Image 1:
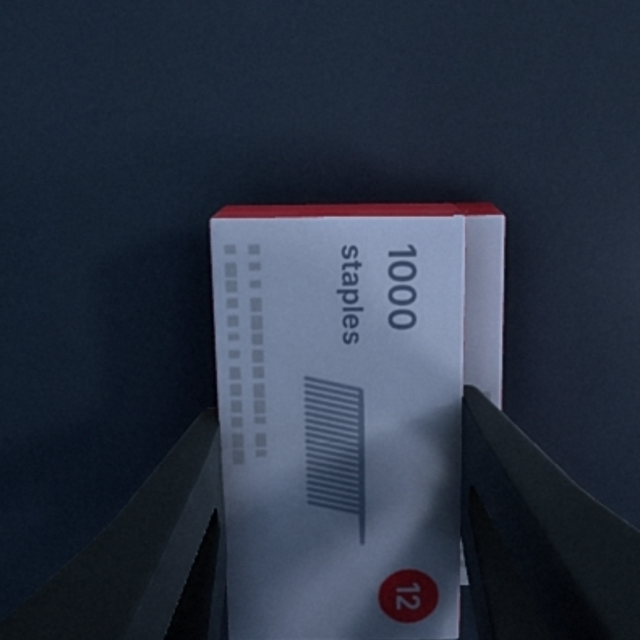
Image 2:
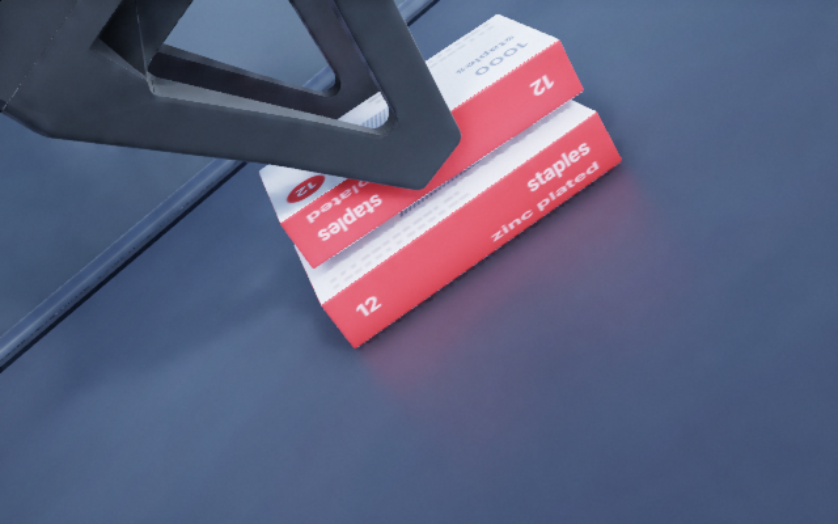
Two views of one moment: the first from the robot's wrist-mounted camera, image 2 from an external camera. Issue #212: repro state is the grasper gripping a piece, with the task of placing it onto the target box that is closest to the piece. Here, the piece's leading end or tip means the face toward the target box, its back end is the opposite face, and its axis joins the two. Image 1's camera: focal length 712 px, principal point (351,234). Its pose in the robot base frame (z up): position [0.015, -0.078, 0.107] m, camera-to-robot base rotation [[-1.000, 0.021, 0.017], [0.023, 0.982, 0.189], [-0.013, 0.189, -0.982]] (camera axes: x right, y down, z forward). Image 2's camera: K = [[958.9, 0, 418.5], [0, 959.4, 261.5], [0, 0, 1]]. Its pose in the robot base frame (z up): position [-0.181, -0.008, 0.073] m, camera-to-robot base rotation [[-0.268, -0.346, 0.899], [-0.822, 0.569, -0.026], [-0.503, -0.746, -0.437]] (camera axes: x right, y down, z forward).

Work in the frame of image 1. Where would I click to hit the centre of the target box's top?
(395,412)

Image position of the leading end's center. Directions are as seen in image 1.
(341,405)

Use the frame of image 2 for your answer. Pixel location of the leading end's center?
(425,156)

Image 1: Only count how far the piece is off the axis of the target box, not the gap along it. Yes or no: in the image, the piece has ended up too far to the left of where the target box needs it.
Yes

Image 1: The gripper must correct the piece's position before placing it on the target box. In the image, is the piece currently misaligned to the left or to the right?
To the left

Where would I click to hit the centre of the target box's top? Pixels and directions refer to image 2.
(433,182)

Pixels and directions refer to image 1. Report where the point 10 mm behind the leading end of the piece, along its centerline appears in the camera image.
(341,432)

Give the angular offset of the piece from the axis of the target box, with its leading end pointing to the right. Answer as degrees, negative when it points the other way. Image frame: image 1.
-1

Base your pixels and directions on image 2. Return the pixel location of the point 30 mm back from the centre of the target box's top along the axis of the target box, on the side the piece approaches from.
(359,66)

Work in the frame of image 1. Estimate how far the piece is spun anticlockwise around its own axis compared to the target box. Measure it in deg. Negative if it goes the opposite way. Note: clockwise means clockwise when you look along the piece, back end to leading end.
-1

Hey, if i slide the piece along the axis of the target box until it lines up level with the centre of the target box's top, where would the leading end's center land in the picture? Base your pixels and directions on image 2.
(431,165)

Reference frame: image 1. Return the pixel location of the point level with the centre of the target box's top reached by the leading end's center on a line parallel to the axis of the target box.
(341,399)

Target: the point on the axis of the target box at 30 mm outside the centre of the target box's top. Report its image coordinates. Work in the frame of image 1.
(406,514)

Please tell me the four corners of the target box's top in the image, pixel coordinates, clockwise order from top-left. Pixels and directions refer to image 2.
(290,243), (530,78), (599,110), (318,305)

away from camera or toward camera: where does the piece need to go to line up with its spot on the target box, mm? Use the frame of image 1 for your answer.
away from camera, 2 mm

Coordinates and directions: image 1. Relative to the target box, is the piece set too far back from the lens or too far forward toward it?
Too far forward toward the lens, 2 mm.

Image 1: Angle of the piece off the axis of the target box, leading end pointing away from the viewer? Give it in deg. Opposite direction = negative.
+1

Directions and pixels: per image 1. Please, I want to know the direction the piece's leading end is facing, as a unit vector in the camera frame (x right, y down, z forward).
[-0.01, -0.17, 0.99]

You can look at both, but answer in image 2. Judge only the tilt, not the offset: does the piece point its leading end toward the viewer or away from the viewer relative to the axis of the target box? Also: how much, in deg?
Away, 1 deg
